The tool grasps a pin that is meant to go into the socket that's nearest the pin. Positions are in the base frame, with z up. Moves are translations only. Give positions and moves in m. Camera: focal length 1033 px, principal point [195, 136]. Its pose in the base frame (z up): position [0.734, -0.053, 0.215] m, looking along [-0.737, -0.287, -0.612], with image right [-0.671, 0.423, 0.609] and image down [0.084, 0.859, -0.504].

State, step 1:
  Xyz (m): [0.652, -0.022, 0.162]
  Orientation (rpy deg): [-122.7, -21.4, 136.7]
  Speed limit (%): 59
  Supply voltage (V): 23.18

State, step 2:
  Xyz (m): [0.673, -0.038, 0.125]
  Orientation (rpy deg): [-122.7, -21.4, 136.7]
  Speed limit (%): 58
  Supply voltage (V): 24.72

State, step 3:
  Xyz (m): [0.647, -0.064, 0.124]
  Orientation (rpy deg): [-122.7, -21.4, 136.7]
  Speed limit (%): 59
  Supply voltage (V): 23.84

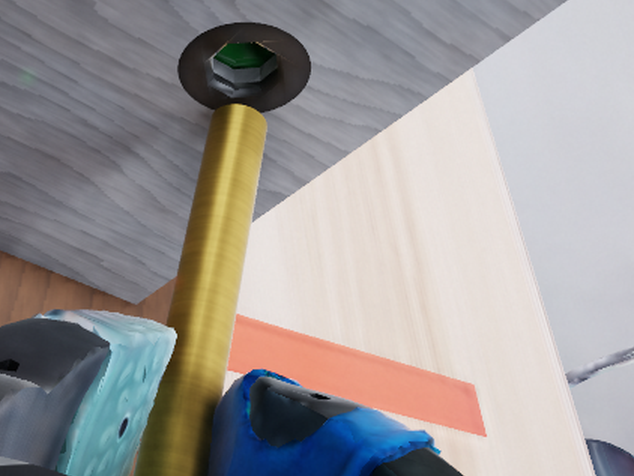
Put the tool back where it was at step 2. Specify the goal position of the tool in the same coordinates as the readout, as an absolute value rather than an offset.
[0.673, -0.038, 0.125]

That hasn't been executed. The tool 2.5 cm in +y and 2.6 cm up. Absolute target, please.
[0.647, -0.039, 0.150]

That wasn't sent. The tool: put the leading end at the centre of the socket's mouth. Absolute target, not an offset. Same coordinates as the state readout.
[0.649, -0.068, 0.131]
